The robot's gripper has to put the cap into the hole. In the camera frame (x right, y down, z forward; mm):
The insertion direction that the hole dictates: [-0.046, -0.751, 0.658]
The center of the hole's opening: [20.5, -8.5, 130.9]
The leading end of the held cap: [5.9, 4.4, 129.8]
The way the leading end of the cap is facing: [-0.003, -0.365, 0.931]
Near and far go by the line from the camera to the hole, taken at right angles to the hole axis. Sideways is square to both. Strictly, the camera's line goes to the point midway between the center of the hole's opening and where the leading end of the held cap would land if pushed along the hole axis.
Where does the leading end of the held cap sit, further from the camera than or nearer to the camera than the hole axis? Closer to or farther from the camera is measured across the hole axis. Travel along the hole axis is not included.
Further

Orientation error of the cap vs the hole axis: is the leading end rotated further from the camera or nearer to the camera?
Further

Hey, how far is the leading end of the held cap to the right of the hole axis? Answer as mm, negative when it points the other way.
-16.2

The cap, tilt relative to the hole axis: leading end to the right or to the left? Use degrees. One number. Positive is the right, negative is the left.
-2
